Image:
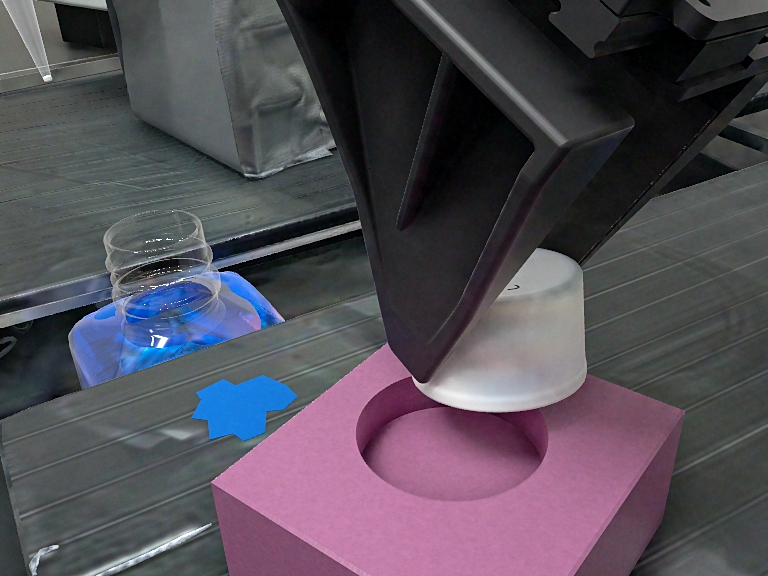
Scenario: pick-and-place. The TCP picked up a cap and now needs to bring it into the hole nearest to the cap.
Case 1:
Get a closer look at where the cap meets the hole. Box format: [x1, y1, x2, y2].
[260, 146, 690, 576]
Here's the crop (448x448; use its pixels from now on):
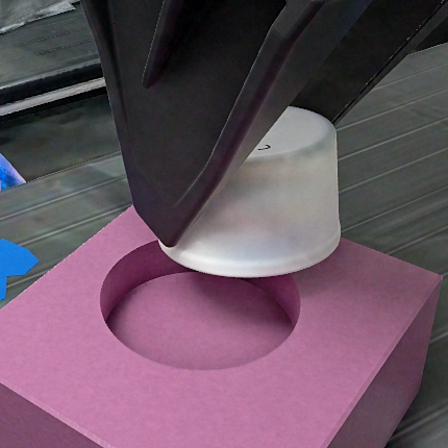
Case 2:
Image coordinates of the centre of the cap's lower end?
[247, 234]
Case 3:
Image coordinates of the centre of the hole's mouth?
[199, 295]
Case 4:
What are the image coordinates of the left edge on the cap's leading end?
[158, 236]
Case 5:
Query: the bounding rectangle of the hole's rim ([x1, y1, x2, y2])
[99, 234, 300, 369]
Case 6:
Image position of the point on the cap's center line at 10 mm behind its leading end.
[246, 194]
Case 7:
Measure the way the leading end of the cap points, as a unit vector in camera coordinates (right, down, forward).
[0.08, 0.94, 0.34]
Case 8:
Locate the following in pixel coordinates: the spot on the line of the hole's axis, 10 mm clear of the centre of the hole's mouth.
[199, 259]
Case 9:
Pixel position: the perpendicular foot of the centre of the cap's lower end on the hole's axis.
[199, 278]
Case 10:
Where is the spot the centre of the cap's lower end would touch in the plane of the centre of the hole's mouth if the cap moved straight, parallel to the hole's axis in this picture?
[247, 251]
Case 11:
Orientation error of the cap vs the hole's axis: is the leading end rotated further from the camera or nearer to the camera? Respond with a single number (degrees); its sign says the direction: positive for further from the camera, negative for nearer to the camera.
-11.6
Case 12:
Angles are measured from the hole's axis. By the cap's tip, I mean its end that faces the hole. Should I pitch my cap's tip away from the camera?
Yes.
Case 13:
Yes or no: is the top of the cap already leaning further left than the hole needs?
yes
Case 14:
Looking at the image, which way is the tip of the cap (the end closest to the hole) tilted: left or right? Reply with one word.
right
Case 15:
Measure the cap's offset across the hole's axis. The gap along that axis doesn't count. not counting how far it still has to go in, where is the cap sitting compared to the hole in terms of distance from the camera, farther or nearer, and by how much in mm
farther, 15.8 mm
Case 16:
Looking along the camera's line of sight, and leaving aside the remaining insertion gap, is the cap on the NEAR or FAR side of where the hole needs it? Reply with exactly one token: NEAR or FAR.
FAR
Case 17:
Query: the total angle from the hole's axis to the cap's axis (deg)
12.2
